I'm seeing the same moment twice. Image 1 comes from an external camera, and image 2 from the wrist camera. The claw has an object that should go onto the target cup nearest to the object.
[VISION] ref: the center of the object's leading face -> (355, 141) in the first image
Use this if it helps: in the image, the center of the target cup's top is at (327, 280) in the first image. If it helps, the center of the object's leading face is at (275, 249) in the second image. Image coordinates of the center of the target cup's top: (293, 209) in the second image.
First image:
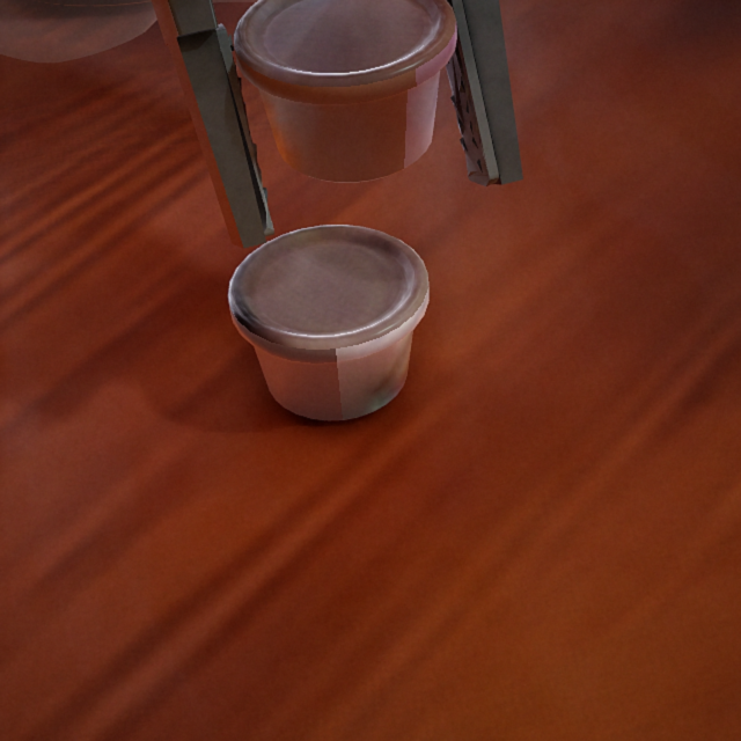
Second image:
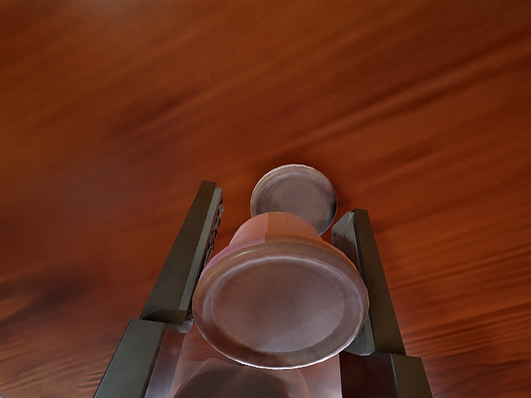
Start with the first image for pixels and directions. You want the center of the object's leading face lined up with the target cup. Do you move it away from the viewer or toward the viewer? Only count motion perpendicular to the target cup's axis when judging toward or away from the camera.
Toward

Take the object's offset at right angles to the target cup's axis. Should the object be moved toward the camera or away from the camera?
toward the camera

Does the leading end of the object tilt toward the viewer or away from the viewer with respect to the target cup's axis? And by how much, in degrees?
1° away

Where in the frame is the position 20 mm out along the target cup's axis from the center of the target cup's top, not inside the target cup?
(319, 200)

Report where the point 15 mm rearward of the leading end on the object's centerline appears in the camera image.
(348, 73)

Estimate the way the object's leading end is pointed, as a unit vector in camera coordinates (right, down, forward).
[0.08, 0.75, 0.66]

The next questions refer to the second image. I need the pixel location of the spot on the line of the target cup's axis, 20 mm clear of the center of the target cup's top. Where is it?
(298, 232)

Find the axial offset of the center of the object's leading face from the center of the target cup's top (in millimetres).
30

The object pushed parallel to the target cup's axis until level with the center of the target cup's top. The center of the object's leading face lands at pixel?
(274, 209)

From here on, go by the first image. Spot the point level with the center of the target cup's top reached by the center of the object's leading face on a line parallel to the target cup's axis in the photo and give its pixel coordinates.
(365, 265)
